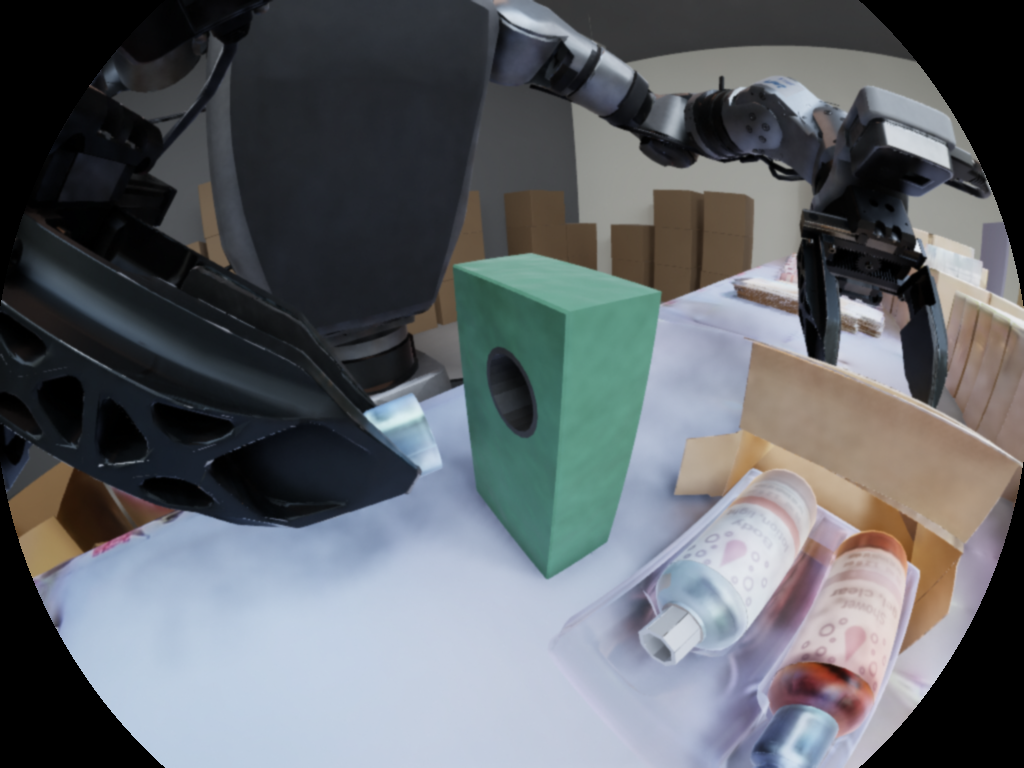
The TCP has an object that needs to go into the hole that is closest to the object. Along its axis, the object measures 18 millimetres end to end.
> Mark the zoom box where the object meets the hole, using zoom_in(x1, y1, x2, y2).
zoom_in(350, 270, 590, 510)
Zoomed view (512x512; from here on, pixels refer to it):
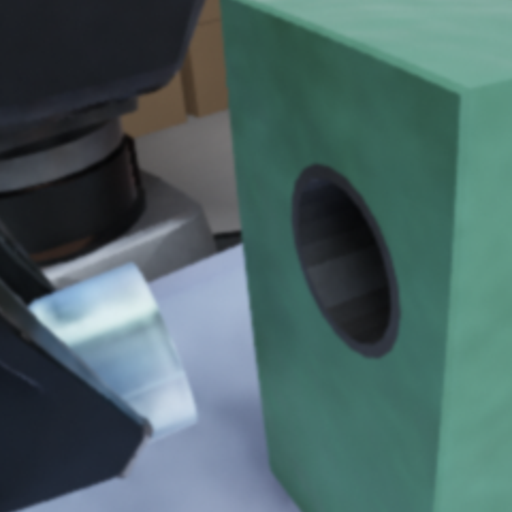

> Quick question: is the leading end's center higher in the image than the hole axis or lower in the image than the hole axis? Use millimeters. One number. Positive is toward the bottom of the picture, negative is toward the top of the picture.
2

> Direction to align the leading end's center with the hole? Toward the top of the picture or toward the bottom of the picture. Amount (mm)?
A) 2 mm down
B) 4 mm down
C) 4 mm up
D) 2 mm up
D

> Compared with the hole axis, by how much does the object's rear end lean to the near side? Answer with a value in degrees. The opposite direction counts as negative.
-3

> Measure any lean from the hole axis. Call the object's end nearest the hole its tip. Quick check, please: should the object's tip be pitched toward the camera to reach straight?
No

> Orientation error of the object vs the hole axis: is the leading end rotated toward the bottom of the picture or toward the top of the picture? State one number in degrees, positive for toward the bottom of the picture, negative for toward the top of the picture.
-3

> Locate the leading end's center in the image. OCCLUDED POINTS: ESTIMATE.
(163, 342)

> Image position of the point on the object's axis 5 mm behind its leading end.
(117, 361)

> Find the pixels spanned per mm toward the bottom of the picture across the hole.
9.3

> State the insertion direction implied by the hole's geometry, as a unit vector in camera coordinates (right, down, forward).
[0.85, -0.29, 0.44]

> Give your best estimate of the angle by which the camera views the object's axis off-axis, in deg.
82 deg

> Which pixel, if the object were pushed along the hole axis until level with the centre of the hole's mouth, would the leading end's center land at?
(342, 277)

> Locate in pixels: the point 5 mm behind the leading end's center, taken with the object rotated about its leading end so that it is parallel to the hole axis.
(116, 358)

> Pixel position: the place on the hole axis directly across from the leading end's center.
(159, 326)
